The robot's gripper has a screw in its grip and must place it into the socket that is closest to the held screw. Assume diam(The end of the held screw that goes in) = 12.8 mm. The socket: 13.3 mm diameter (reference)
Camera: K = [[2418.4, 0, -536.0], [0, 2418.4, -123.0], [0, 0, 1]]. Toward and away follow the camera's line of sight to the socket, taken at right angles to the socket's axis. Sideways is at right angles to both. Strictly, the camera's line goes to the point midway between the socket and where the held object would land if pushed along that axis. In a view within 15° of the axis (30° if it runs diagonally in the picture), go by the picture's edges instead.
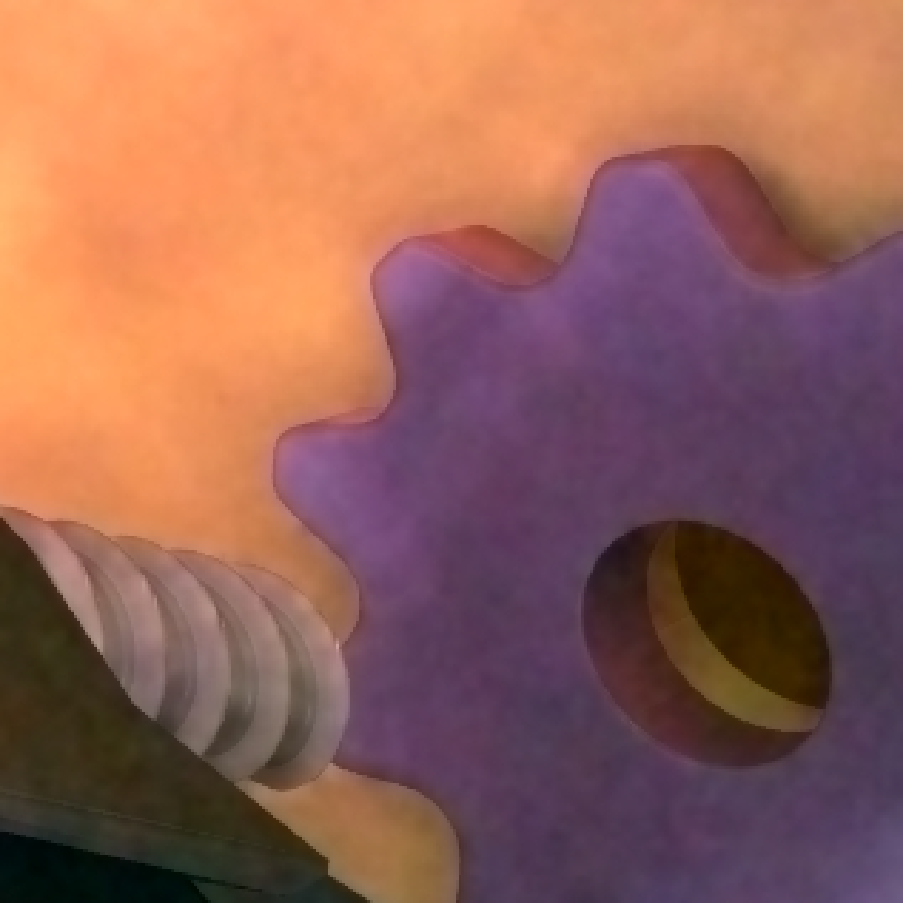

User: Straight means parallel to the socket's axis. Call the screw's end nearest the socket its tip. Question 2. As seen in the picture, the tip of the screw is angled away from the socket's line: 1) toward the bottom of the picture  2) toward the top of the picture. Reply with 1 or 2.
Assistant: 1
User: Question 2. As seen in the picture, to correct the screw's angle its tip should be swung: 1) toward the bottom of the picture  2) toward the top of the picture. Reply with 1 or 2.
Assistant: 2
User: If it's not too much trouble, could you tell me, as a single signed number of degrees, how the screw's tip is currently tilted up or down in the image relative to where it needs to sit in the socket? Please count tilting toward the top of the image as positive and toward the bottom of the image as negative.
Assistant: -23.6°
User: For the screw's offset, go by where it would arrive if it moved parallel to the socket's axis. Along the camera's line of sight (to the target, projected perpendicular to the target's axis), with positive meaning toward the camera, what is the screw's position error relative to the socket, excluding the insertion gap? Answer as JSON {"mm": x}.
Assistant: {"mm": -8.9}
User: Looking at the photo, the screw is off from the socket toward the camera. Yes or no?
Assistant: No
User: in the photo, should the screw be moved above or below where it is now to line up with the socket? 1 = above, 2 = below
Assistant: 2
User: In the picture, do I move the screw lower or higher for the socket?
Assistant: Move it lower in the picture.
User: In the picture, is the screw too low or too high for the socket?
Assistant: It's too high in the picture.
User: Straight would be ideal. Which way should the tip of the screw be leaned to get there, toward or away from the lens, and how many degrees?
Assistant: Away from the lens, 3.6°
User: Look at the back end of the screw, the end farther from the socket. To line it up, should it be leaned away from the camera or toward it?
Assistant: Toward it
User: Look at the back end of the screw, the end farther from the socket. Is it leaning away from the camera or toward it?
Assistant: Away
